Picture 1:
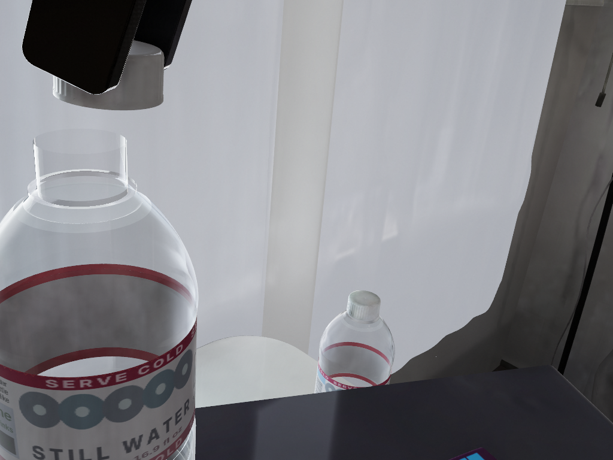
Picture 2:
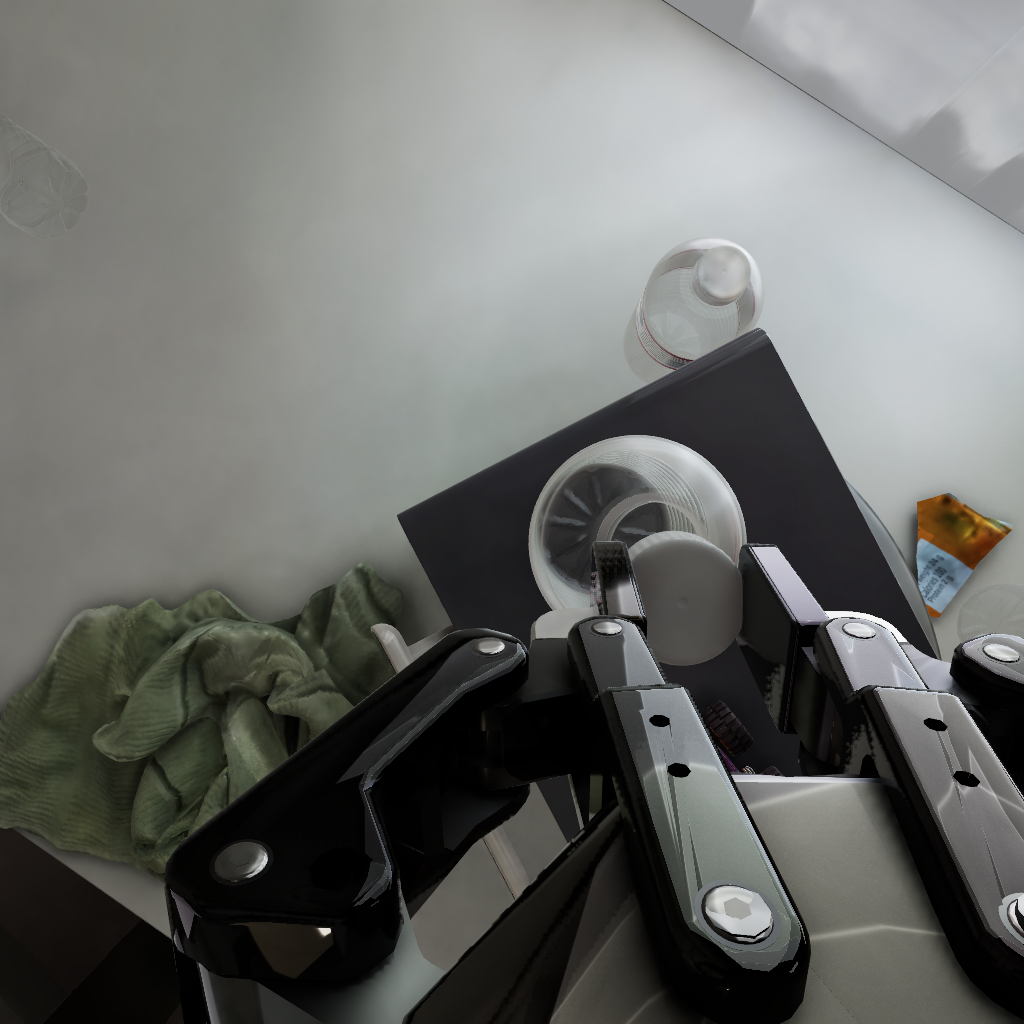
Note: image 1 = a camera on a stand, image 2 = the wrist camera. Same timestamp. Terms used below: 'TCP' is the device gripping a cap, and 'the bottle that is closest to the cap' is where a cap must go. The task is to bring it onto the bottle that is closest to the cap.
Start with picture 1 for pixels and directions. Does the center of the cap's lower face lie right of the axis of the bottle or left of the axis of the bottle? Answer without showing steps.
Right

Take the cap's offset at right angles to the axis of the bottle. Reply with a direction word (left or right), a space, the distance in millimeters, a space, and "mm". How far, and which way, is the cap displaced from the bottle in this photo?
right 7.6 mm

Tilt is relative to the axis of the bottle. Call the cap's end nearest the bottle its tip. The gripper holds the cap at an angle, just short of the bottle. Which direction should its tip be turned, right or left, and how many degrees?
Right, 2 degrees

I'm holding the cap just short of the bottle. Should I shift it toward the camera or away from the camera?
I should shift it away from the camera.

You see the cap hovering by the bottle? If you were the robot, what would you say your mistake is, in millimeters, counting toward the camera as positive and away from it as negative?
+2.9 mm

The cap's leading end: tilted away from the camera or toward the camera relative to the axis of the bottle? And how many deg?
Away, 1 deg
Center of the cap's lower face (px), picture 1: (109, 95)
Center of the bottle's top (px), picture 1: (83, 184)
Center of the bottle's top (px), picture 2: (652, 548)
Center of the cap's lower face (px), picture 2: (672, 592)
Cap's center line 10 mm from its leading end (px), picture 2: (680, 600)
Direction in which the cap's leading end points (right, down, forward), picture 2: [0.05, -0.06, 1.00]
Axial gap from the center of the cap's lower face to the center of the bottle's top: 25.8 mm
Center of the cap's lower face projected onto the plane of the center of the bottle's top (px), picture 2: (656, 580)
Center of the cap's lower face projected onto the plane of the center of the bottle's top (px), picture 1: (112, 187)
